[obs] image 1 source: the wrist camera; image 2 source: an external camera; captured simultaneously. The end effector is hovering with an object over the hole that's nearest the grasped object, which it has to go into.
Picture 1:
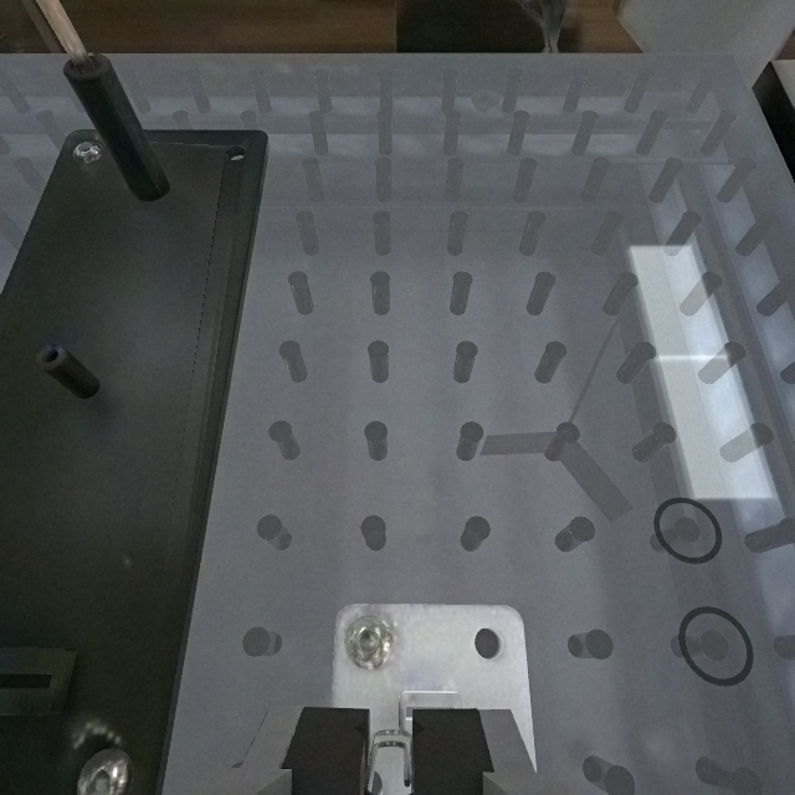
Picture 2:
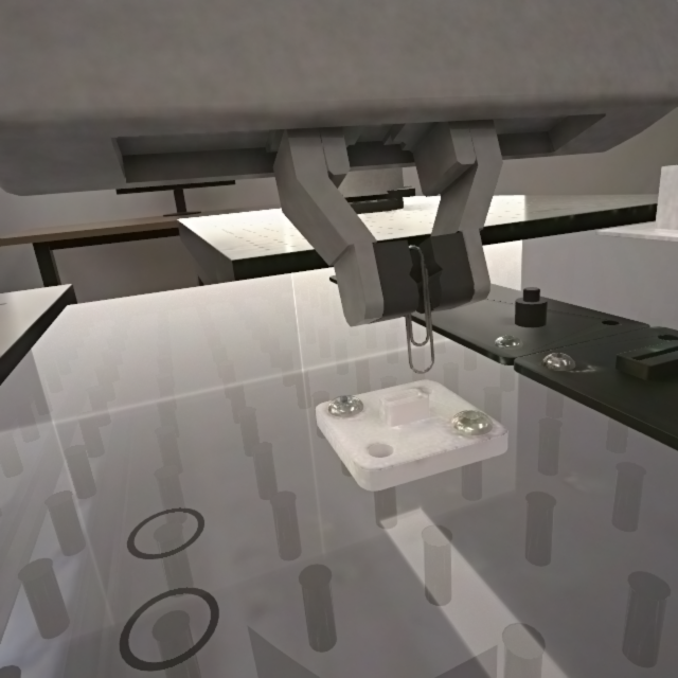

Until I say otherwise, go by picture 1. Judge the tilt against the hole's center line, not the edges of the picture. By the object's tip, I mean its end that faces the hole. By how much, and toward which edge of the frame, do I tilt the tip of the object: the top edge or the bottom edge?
6° toward the bottom edge
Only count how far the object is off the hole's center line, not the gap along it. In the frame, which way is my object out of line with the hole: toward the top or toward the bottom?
bottom
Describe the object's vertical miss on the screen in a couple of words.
Too far down
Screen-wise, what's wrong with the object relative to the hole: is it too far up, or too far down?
It's too far down on the screen.
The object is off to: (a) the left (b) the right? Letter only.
a
